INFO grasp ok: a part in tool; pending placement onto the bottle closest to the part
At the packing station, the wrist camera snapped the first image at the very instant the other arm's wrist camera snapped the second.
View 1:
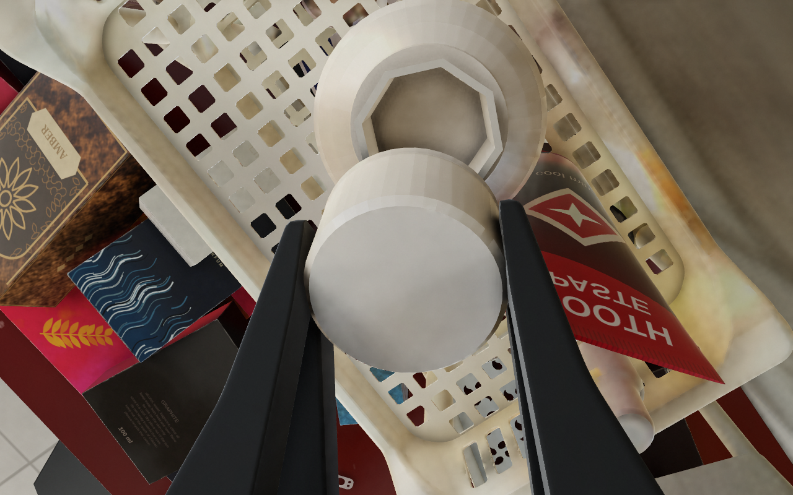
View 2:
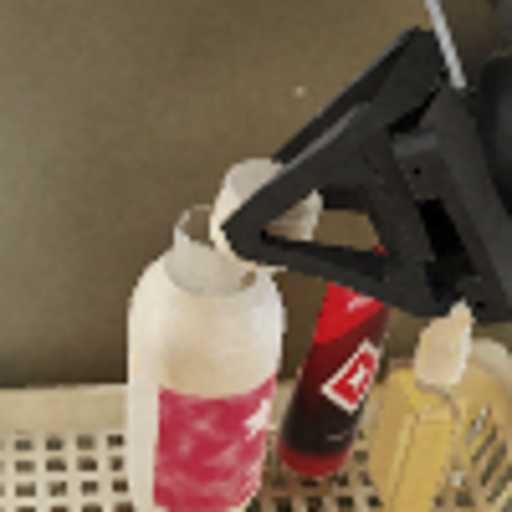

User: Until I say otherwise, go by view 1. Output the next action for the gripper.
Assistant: Tilt the part's rear end 11° toward the top of the picture, pivoting on its leading end. Shift the part 2.8 mm to the right and 18.0 mm toward the top of the picture. Then push it straight on.

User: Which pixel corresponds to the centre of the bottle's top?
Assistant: (428, 136)

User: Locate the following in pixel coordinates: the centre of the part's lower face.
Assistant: (411, 234)

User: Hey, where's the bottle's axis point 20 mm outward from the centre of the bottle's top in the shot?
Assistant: (427, 149)

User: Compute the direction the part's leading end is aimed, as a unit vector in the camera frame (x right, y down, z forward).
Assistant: [0.07, -0.45, 0.89]

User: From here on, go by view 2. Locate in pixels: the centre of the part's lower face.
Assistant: (257, 237)

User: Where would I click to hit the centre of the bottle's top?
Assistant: (215, 227)

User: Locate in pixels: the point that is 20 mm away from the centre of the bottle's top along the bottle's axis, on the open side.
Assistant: (219, 180)

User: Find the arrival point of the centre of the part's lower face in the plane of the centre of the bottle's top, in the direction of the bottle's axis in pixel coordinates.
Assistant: (256, 248)

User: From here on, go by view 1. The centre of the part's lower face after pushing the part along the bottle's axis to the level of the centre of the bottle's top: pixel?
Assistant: (412, 228)

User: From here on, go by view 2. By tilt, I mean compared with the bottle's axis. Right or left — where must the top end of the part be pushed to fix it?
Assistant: It must be pushed to the left.

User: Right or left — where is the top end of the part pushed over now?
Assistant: It is pushed over to the right.
